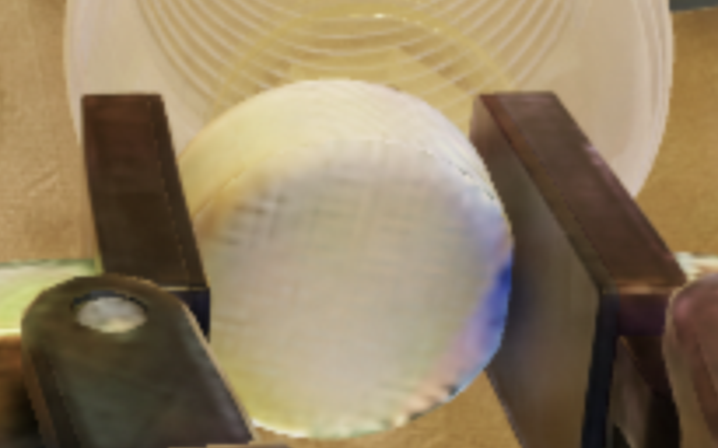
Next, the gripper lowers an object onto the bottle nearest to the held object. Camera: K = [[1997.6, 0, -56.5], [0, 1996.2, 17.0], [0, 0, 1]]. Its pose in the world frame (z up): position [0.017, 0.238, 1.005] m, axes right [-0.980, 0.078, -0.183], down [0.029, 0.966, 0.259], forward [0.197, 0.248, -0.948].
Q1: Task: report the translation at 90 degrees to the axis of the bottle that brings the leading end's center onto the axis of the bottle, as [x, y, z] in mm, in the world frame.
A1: [-3.8, -0.7, 0.0]
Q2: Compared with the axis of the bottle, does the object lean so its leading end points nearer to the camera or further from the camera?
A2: nearer
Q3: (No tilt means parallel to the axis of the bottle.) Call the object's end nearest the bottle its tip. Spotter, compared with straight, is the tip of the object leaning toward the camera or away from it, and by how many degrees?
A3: Toward the camera, 10°
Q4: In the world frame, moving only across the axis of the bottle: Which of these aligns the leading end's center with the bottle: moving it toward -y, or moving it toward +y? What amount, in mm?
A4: -y, 0.7 mm
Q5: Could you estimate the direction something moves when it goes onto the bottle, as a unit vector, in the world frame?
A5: [0.00, 0.00, -1.00]
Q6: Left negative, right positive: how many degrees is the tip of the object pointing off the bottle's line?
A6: -10°
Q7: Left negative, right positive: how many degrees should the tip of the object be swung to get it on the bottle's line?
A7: 10°
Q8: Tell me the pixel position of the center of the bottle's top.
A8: (366, 198)
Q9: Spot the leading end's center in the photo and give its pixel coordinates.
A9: (321, 232)
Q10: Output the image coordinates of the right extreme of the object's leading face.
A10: (494, 217)
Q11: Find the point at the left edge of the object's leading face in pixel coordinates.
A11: (149, 246)
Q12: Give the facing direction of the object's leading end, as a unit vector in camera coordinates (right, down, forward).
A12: [0.00, -0.41, 0.91]
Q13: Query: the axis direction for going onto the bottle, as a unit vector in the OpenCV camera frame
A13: [0.18, -0.26, 0.95]
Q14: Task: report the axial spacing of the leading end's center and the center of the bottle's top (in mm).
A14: 6.4 mm
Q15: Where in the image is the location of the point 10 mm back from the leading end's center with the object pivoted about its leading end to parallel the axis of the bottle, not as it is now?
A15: (320, 277)
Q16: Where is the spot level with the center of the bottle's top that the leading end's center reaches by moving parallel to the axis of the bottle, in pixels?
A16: (321, 206)
